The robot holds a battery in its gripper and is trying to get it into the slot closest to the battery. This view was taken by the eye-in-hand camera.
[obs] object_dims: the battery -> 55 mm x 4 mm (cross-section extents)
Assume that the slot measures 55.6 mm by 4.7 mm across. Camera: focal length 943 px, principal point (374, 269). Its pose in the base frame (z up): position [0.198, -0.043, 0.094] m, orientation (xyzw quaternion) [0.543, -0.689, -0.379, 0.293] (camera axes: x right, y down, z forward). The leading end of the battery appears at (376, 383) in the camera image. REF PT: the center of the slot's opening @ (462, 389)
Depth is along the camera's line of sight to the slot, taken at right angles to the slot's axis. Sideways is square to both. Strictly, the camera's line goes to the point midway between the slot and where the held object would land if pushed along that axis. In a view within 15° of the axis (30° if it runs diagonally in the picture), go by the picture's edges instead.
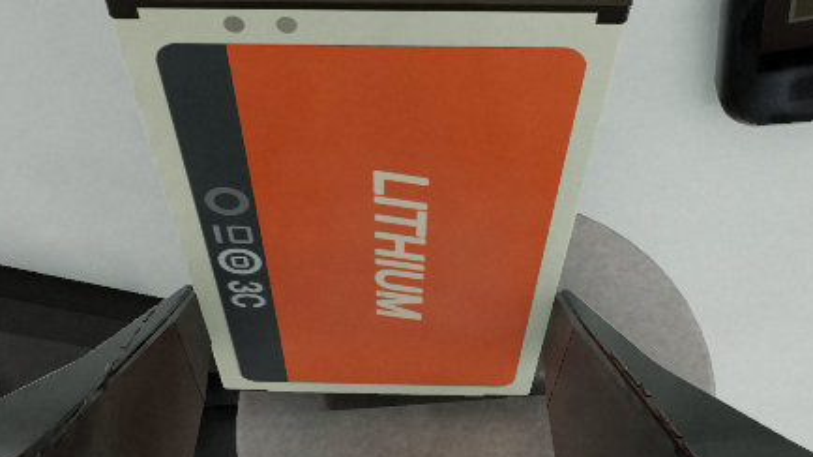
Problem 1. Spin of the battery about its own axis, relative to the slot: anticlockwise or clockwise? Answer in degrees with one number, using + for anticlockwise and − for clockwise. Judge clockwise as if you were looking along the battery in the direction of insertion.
0
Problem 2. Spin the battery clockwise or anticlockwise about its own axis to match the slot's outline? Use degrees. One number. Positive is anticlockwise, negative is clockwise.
0
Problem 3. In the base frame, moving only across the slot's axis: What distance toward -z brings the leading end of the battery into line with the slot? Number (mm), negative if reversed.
+0.7
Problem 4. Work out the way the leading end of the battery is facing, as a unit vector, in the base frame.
[-0.97, 0.22, 0.04]
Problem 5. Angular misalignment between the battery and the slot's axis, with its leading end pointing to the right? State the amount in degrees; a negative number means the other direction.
-13
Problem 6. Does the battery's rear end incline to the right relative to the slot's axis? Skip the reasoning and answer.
Yes
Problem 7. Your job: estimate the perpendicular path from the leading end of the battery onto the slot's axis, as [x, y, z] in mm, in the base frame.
[0.0, -14.5, -0.7]
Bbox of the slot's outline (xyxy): [316, 365, 618, 412]
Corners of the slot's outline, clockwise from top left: (317, 389), (616, 365), (618, 389), (316, 412)
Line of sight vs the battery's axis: 28 degrees
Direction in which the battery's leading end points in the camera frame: [0.01, 0.57, 0.82]
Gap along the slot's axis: 7.3 mm
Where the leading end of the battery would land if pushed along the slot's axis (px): (385, 400)
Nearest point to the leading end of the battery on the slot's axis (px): (455, 372)
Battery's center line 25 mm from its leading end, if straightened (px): (338, 316)
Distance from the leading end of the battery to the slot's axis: 14.5 mm
